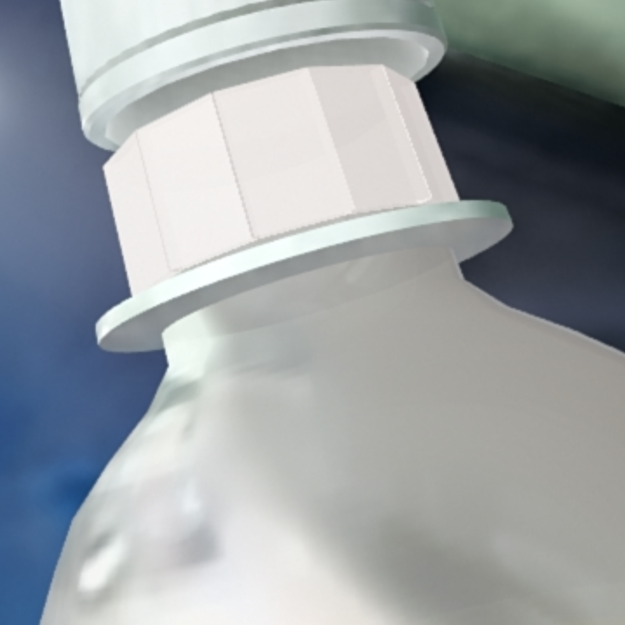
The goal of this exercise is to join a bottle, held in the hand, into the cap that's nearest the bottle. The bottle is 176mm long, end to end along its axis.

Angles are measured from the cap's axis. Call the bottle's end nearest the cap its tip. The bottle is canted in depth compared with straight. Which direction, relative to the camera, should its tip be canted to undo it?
Toward the camera
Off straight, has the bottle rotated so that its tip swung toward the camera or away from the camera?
Away from the camera
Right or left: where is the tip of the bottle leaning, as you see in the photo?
left
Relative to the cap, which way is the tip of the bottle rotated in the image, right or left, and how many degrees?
Left, 3 degrees
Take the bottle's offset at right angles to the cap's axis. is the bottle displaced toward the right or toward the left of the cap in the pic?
toward the left
